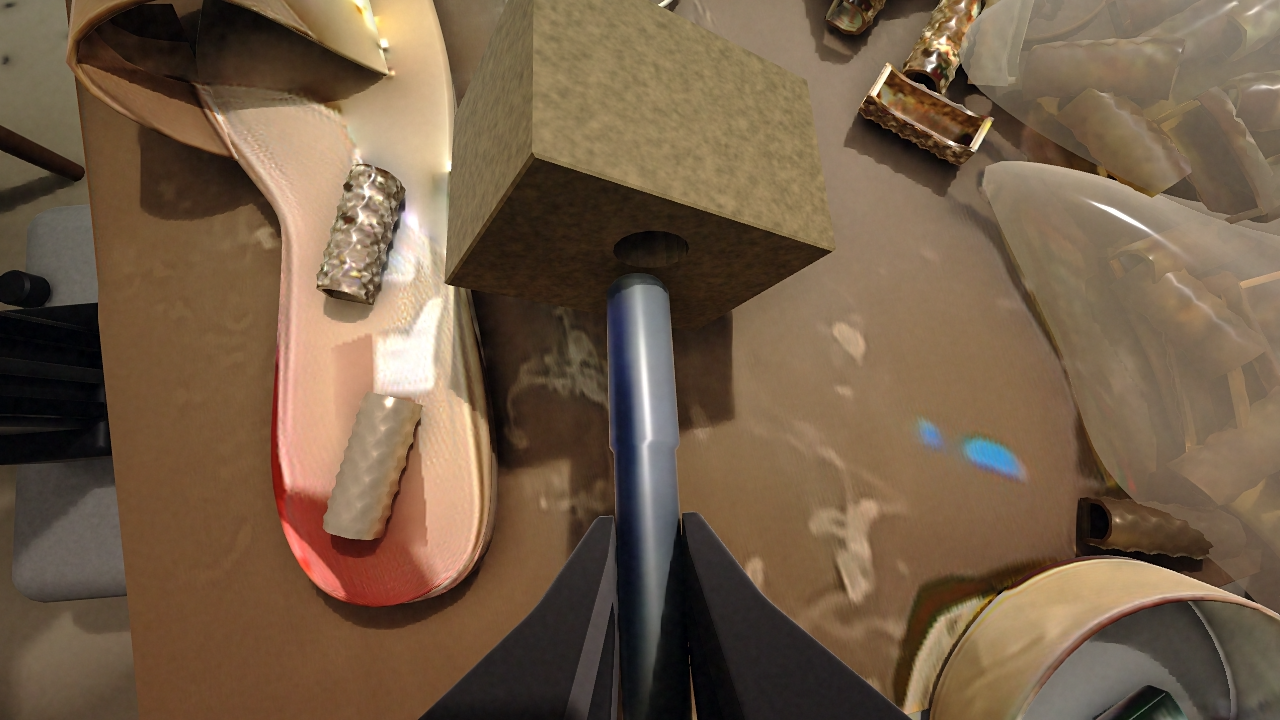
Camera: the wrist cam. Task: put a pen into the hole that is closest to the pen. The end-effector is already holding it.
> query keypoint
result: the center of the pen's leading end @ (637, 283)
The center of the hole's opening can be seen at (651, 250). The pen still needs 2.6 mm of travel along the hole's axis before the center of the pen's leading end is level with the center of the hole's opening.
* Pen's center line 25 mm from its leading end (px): (642, 398)
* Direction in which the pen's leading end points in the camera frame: [-0.04, -0.94, 0.34]
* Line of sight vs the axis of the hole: 60.9 deg
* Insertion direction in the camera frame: [-0.05, -0.94, 0.33]
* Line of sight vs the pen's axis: 62.8 deg
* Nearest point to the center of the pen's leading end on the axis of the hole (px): (651, 262)
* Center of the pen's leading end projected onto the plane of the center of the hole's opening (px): (636, 272)
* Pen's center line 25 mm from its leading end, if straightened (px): (643, 399)
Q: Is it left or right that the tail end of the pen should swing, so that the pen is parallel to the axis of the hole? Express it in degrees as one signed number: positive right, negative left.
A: +0.3
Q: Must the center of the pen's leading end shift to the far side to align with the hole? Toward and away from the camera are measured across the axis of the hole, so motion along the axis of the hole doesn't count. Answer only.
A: No
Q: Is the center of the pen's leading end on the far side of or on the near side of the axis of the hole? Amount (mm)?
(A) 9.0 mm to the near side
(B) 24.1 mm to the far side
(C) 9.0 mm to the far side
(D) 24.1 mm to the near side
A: C
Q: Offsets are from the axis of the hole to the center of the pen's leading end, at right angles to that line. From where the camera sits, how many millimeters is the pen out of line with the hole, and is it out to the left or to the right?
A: 3.2 mm, to the left
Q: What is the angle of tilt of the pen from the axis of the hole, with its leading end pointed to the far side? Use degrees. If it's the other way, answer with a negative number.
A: +1.1
